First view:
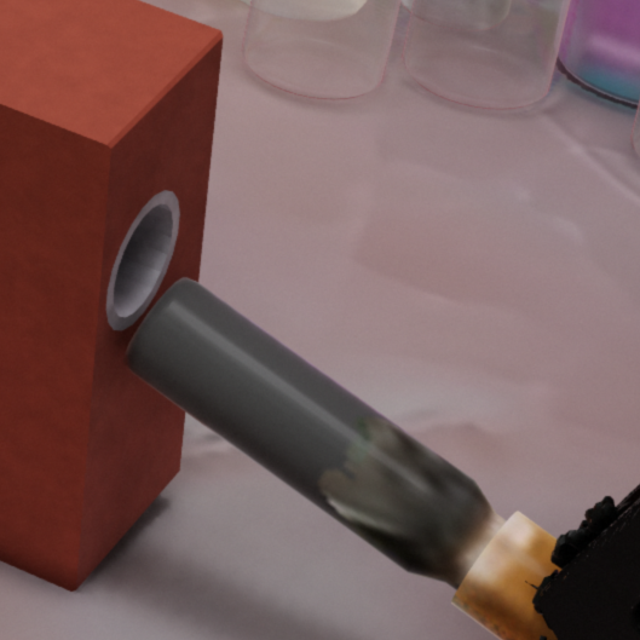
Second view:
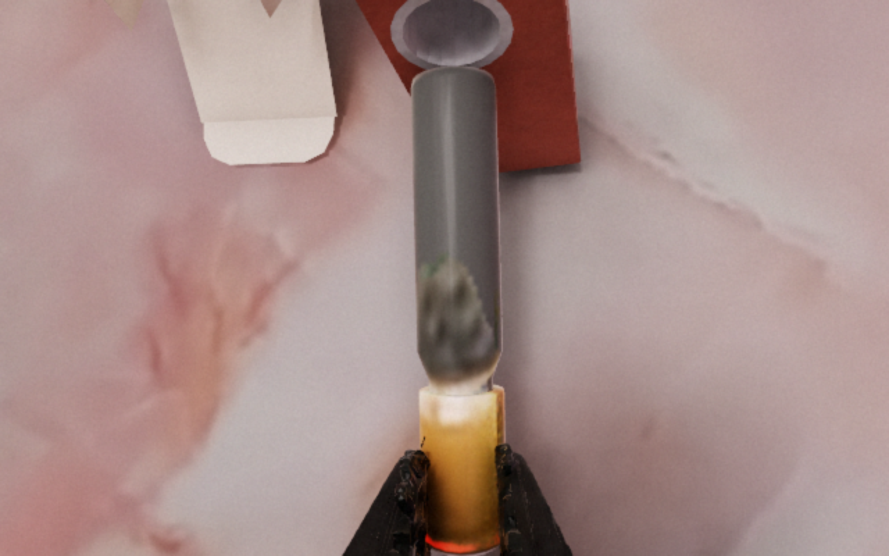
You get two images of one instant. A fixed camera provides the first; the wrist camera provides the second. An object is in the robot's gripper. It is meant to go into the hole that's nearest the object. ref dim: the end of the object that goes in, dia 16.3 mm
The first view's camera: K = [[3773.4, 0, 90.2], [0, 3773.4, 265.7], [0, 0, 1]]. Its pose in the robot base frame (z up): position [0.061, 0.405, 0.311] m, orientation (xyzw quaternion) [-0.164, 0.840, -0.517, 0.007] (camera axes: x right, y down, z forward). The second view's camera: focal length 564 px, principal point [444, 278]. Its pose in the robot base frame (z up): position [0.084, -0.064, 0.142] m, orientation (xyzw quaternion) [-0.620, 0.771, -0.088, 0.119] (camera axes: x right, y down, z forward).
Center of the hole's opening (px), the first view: [143, 260]
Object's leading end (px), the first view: [155, 320]
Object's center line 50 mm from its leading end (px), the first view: [432, 521]
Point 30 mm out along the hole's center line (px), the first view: [326, 333]
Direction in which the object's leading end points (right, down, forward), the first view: [-0.79, -0.57, 0.21]
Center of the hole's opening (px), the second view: [451, 34]
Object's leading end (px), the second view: [453, 81]
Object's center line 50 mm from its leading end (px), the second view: [458, 342]
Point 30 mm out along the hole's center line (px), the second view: [452, 187]
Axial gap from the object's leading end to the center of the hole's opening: 3.7 mm
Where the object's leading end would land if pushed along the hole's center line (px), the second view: [452, 64]
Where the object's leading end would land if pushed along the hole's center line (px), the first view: [133, 311]
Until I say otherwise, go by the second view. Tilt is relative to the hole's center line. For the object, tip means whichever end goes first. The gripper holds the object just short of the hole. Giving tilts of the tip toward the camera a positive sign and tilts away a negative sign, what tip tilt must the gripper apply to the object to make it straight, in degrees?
-16°
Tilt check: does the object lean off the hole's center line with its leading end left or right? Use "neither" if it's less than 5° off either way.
neither
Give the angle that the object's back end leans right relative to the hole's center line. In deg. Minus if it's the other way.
1
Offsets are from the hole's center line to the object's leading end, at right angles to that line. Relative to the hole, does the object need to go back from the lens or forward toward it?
Forward toward the lens, 8.4 mm.
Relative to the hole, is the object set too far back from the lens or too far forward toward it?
Too far back from the lens, 8.4 mm.
